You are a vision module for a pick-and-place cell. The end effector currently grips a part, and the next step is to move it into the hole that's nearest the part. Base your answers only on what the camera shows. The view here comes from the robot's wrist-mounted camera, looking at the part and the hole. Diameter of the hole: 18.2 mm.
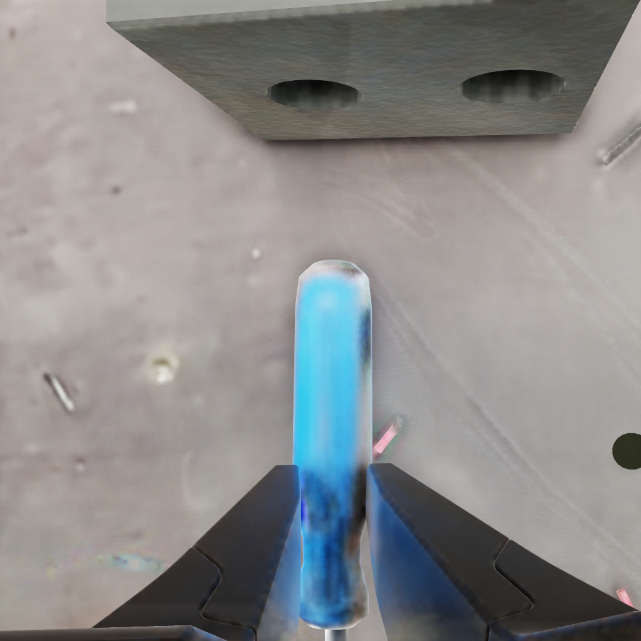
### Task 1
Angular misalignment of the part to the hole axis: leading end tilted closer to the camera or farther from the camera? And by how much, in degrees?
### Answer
17 deg farther
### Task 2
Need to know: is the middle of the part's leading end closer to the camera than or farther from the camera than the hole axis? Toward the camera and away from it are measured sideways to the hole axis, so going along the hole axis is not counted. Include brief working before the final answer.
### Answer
Leading end at (333, 264), hole at (314, 95)
Gap along the axis ≈ 31.9 mm
Pushed straight in, it lands at (340, 99)
Its miss has a component of 2.4 px farther from the camera
Scale that way ≈ 1.6 px/mm
Offset = 2.4 / 1.6 = 1.5 mm
Final answer: Farther
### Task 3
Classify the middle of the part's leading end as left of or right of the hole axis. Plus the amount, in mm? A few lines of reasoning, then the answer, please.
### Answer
Leading end at (333, 264), hole at (314, 95)
Gap along the axis ≈ 31.9 mm
Pushed straight in, it lands at (340, 99)
Its miss has a component of 25.8 px right
Scale that way ≈ 5.2 px/mm
Offset = 25.8 / 5.2 = 5.0 mm
Final answer: 5.0 mm right
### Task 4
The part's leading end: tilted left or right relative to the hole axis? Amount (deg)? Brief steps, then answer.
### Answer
Leading end at (333, 264)
50 mm back along its center line: (332, 533)
If it were straight, that would be at (323, 517)
The difference has a component of 7.0 px right
At about 5.35 px/mm, that's 7.0 / 5.35 = 1.3 mm
Its tail end leans asin(1.3 / 50) = 1° that way, so its leading end points left
Final answer: 1 deg left
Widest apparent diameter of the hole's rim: 96 px
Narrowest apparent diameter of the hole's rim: 30 px
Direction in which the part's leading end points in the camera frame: [0.01, -0.97, 0.26]
